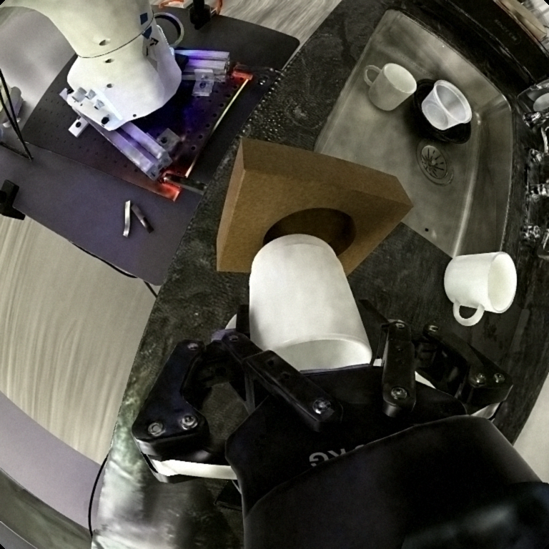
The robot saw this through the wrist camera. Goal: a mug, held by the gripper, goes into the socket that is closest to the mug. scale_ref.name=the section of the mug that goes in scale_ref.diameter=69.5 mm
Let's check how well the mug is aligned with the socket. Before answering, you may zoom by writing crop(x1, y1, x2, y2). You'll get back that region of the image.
crop(180, 150, 470, 440)
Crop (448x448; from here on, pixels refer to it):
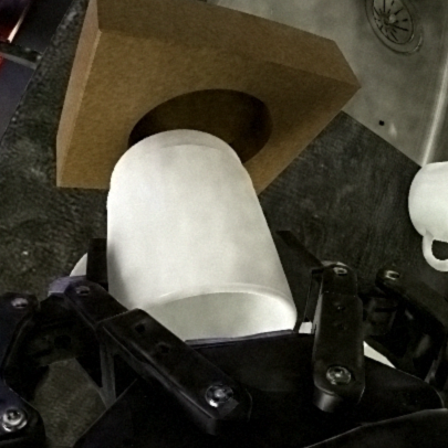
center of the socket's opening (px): (201, 140)
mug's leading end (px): (177, 183)
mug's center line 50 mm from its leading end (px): (191, 262)
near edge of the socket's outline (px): (193, 91)
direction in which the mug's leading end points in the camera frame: [-0.06, -0.67, 0.74]
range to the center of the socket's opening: 20.7 cm
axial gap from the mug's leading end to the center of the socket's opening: 17.2 mm
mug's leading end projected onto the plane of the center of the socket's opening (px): (171, 155)
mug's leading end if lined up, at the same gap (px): (208, 169)
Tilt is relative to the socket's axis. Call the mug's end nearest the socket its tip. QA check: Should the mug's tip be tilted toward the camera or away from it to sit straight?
The tip should be tilted 18° toward the camera.
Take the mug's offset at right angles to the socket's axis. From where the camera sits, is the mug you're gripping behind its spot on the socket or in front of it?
Behind
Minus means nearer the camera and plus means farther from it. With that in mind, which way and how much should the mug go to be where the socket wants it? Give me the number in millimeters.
-7.2 mm
